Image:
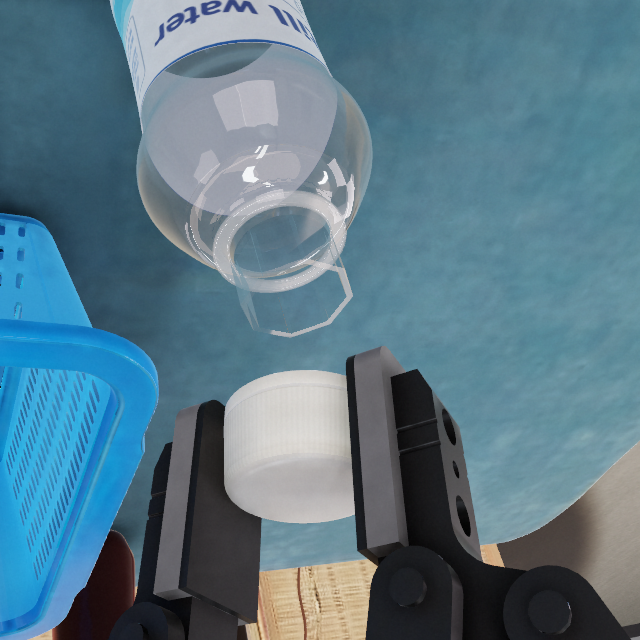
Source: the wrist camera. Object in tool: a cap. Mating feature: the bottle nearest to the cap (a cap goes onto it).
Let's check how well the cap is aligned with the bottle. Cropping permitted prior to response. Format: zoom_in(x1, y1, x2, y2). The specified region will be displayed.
zoom_in(80, 230, 450, 600)
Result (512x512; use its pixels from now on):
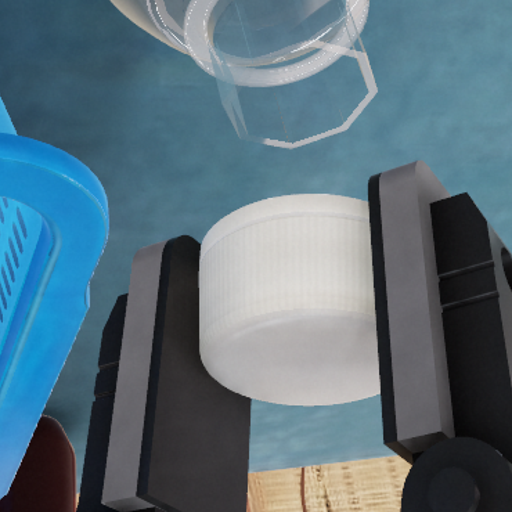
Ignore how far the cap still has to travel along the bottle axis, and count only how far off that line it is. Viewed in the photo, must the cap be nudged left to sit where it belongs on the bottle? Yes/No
No
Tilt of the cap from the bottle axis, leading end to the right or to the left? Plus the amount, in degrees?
Right, 13°
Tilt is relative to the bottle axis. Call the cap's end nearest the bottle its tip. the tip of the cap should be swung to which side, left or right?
left
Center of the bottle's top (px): [301, 97]
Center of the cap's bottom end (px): [310, 253]
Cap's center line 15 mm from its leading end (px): [311, 351]
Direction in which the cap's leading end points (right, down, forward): [-0.02, -0.79, 0.62]
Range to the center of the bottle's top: 16.2 cm
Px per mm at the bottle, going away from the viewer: 4.1
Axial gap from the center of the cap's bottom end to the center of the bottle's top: 28 mm
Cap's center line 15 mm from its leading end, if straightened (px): [337, 347]
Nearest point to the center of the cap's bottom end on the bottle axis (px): [347, 244]
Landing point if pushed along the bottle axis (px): [268, 104]
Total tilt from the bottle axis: 13°
